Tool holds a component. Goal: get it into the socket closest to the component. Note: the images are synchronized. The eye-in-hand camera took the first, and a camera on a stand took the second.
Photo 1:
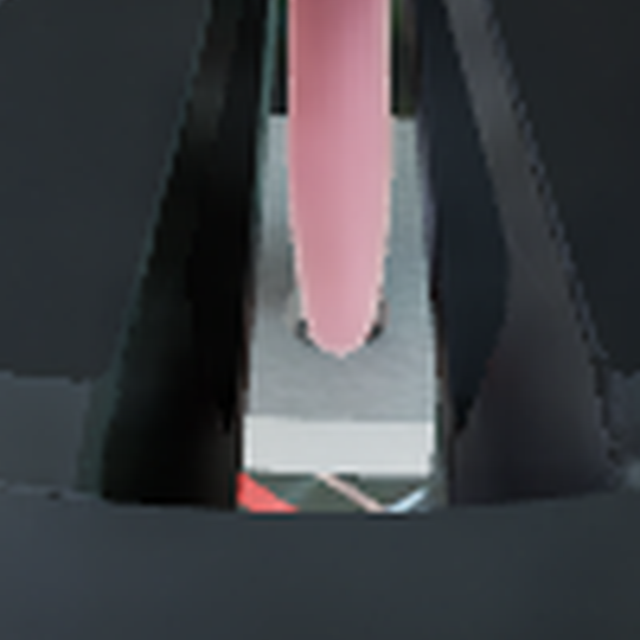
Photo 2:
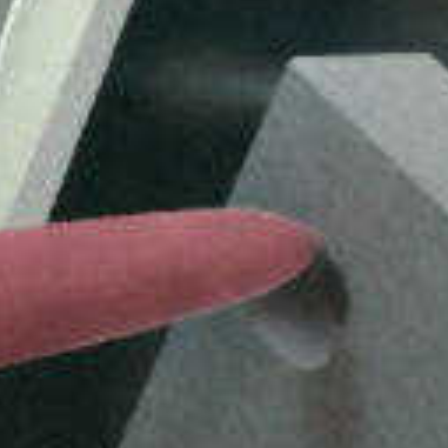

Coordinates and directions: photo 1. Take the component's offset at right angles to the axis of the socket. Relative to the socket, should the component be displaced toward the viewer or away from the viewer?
Away from the viewer

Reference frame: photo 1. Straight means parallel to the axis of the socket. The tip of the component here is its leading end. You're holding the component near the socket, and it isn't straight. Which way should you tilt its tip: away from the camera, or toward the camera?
away
